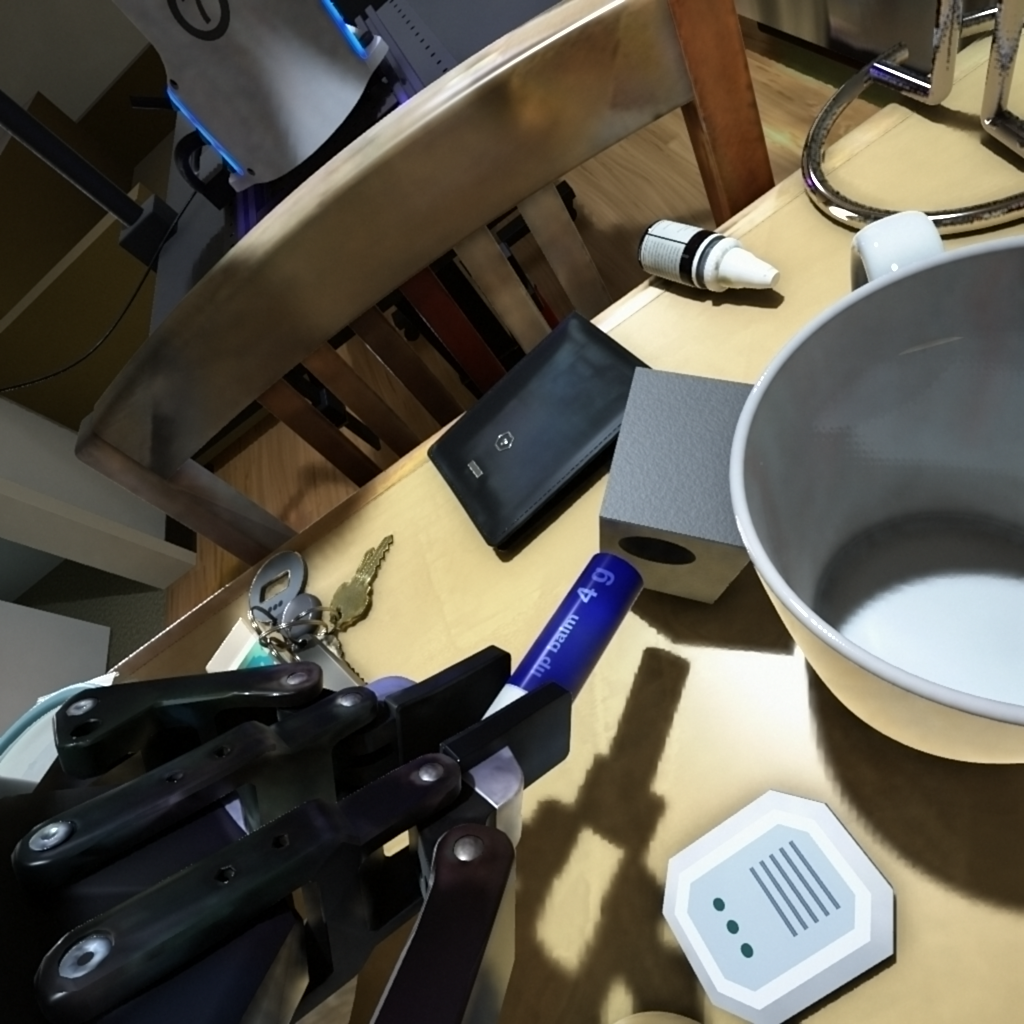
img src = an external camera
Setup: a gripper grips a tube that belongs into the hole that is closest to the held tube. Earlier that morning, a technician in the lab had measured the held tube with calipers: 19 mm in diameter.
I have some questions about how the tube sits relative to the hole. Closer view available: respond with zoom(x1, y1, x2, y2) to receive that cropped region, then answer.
zoom(520, 470, 810, 760)
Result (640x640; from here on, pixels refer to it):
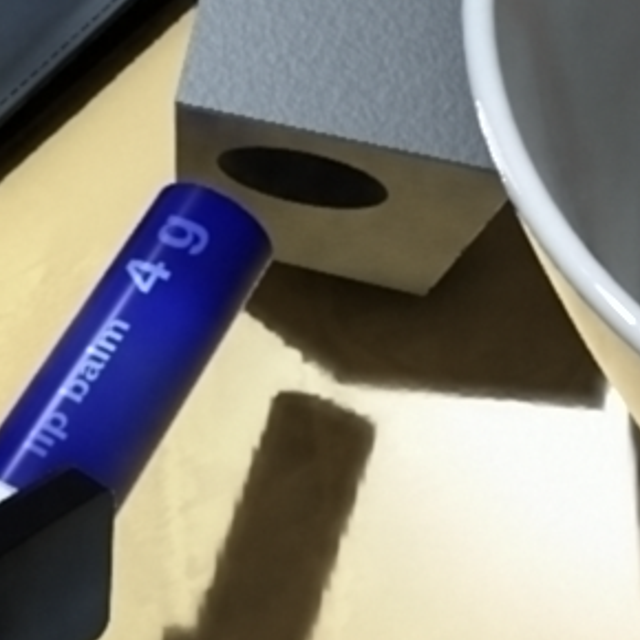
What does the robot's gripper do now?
Swing the tube's back end 16° right and 17° farther from the camera, pivoting on its leading end. Shift the tube 10.5 mm right. Then guide it straight in.
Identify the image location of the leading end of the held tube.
[215, 224]
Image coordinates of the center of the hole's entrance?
[300, 179]
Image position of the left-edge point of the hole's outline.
[216, 160]
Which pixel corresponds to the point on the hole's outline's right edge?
[387, 198]
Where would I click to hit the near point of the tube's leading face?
[226, 192]
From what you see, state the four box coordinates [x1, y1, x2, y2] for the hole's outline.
[217, 146, 388, 209]
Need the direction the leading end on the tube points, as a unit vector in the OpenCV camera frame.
[0.56, -0.68, 0.48]
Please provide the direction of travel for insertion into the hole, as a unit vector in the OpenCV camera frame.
[0.28, -0.91, 0.31]
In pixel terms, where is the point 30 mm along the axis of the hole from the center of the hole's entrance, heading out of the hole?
[258, 378]
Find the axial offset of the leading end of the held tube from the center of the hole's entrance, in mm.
9.3 mm
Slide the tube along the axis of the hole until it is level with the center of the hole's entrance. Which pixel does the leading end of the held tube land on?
[228, 166]
